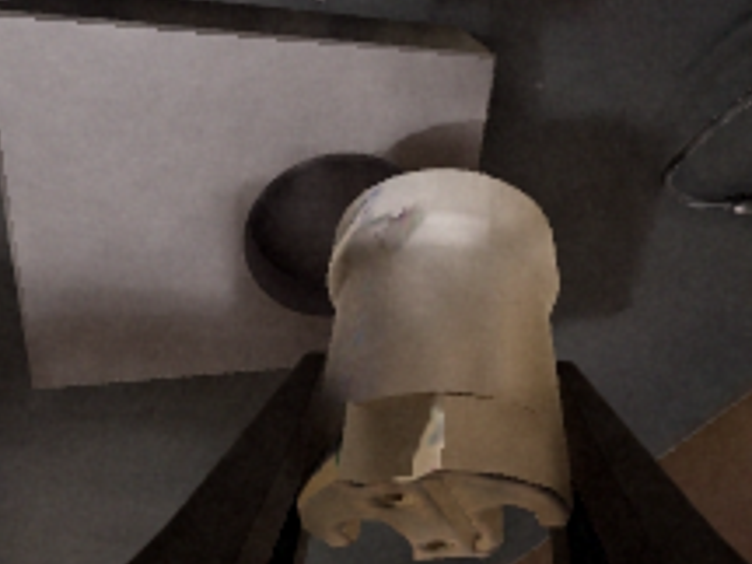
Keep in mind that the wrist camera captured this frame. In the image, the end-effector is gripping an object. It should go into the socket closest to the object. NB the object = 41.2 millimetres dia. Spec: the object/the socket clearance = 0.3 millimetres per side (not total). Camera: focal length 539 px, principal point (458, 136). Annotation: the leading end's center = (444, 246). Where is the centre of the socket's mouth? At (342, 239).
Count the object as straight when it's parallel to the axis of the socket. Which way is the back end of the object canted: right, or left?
It's canted left.
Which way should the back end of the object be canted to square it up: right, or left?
It should be canted right.
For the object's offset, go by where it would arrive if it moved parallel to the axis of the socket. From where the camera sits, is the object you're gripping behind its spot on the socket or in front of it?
In front
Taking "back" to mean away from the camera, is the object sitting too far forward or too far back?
too far forward
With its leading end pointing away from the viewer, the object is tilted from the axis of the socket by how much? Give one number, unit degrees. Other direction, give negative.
-14
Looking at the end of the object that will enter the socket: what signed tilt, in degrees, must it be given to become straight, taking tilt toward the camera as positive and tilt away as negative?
-14°
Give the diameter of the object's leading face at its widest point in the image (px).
215 px
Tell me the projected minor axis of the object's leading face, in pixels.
144 px
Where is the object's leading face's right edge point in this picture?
(553, 239)
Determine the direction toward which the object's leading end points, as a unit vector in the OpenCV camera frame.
[0.00, -0.62, 0.78]
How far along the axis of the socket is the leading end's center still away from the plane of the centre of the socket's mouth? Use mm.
20.4 mm
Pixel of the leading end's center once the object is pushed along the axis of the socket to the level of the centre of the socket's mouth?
(422, 196)
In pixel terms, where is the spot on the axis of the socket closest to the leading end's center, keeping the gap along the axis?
(350, 297)
